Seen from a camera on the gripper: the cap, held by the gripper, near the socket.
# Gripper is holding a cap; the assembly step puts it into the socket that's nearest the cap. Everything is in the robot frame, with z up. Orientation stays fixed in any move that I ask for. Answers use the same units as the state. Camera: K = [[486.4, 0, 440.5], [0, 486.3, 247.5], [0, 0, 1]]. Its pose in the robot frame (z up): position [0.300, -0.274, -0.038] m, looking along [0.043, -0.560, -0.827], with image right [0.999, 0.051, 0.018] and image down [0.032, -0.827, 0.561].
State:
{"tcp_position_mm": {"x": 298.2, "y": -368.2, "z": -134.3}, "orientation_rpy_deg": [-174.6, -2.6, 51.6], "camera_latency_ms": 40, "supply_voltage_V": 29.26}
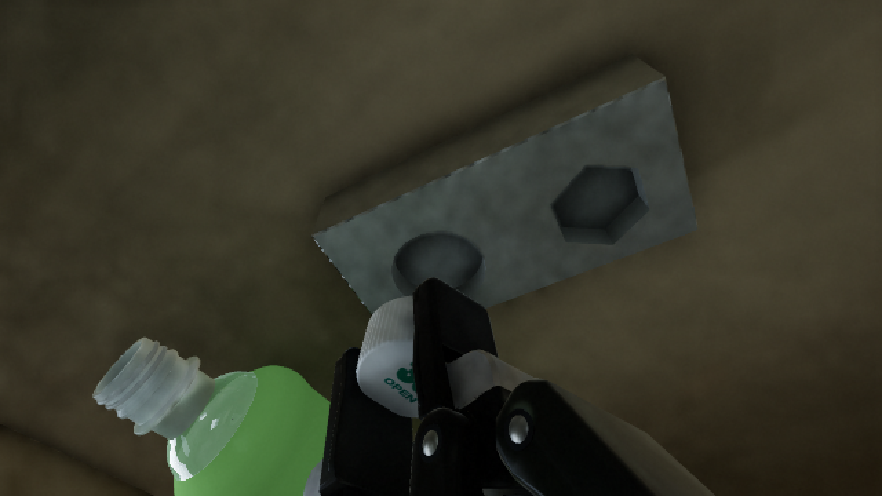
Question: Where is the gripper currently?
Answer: {"x": 298.2, "y": -368.2, "z": -134.3}
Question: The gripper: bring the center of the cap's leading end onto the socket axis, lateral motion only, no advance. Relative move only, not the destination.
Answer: {"x": 5.5, "y": -1.4, "z": 0.0}
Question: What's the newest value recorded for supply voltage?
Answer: 29.26 V
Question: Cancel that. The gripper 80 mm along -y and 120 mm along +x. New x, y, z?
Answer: {"x": 418.2, "y": -448.2, "z": -134.3}
